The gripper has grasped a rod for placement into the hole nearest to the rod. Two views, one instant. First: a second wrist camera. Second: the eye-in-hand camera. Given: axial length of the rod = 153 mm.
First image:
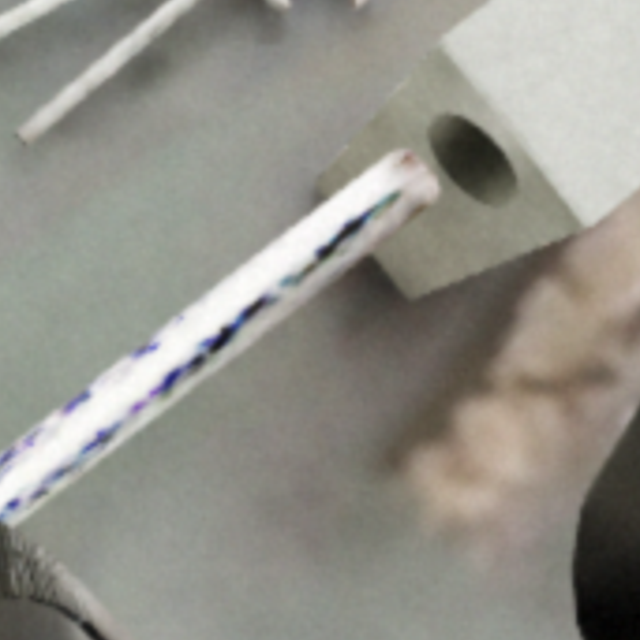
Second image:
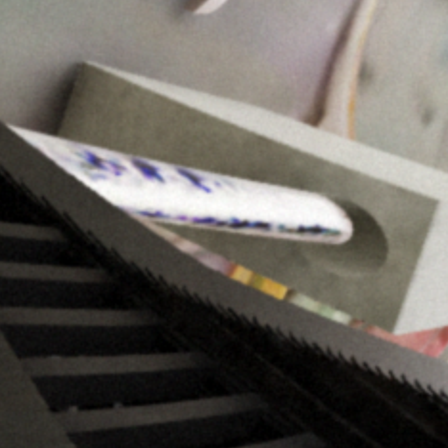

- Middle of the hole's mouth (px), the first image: (471, 161)
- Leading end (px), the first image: (419, 172)
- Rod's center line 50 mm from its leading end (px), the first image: (13, 485)
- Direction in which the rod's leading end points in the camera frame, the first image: [0.79, -0.61, -0.12]
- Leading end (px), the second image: (320, 217)
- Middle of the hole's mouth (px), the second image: (335, 234)
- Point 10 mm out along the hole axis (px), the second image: (301, 233)
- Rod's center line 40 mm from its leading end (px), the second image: (122, 183)
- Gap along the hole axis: 4.7 mm
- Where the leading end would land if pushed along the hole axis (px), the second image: (335, 218)
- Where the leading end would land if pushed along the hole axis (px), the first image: (454, 144)
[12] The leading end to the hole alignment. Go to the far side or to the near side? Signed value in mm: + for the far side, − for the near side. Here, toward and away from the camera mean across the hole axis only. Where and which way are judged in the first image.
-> -0.8
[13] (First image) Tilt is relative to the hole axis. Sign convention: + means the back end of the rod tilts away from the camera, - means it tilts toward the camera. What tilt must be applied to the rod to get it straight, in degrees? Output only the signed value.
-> -6
